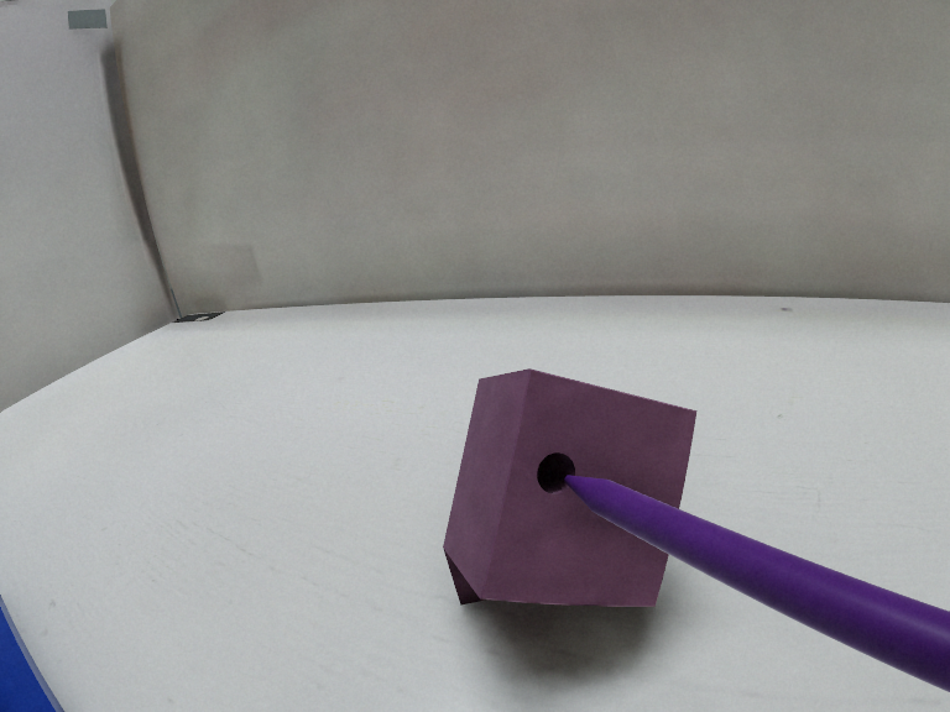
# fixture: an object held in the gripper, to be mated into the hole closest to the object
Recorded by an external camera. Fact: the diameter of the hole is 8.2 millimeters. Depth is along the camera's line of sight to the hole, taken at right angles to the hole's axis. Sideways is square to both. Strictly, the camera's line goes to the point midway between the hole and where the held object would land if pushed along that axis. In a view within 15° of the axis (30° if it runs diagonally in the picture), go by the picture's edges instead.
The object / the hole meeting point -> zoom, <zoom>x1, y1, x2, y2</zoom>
<zoom>450, 400, 630, 580</zoom>
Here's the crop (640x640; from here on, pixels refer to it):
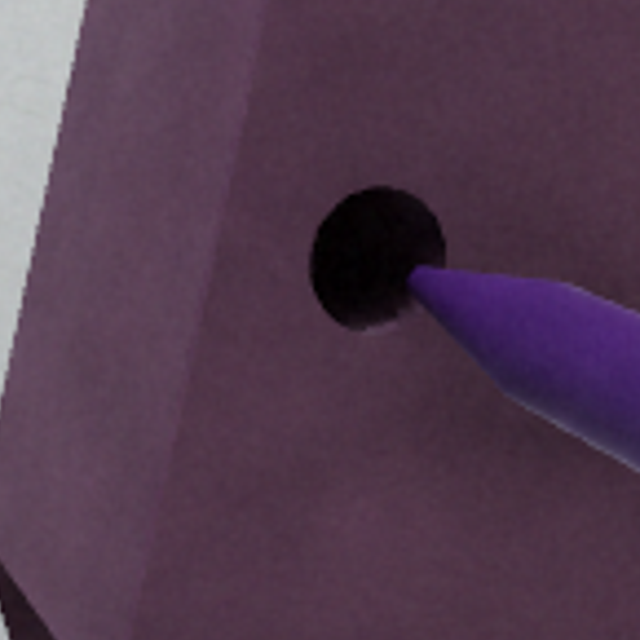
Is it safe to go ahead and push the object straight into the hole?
No. Swing the object's tail end 5 deg up in the image and 3 deg towards the camera, pivoting on its leading end. Then push it straight in.
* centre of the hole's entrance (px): (379, 260)
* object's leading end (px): (419, 280)
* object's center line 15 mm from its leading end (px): (566, 354)
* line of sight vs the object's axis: 31 deg
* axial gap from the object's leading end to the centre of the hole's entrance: 0.4 cm
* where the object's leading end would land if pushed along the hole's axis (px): (385, 270)
